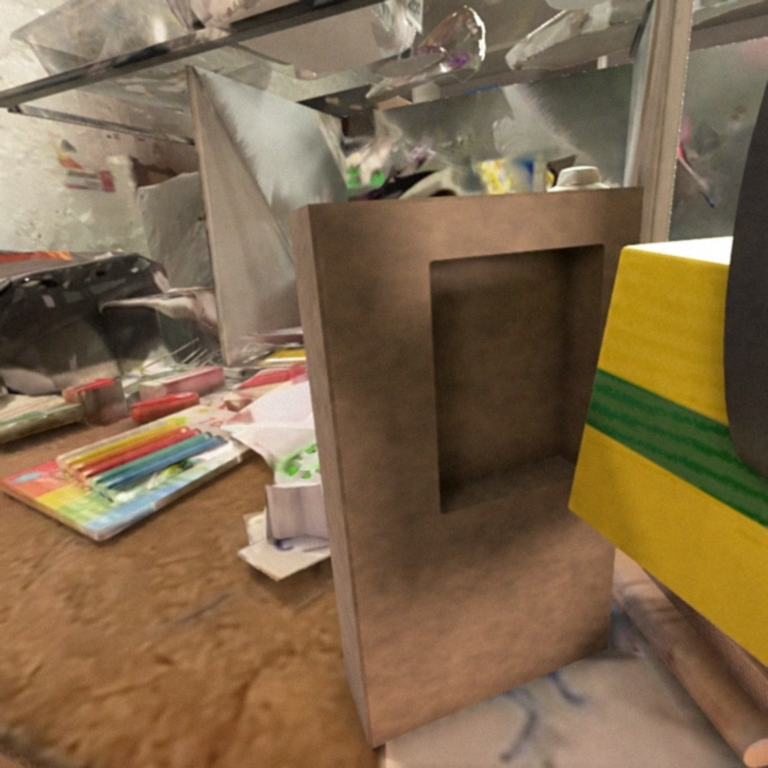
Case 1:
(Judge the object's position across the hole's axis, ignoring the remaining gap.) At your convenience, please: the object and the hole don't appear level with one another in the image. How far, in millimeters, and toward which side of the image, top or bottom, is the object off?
Toward the top, 10.9 mm
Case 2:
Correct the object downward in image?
Yes
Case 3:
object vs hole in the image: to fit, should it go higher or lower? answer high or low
low
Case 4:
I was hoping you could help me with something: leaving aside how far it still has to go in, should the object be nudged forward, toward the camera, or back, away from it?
forward
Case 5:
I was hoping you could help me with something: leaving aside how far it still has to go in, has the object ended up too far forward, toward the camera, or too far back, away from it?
back
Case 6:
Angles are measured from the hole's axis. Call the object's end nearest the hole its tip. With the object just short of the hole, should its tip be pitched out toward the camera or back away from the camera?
Back away from the camera
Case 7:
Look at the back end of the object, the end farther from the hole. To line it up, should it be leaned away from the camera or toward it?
Toward it
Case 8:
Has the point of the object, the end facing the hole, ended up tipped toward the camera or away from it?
Toward the camera
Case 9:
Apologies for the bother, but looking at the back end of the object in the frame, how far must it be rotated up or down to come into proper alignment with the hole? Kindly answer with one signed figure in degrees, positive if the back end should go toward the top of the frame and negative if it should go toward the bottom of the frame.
+6°
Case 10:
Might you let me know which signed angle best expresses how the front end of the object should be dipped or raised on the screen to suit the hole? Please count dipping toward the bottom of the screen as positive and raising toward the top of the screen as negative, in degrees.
+6°
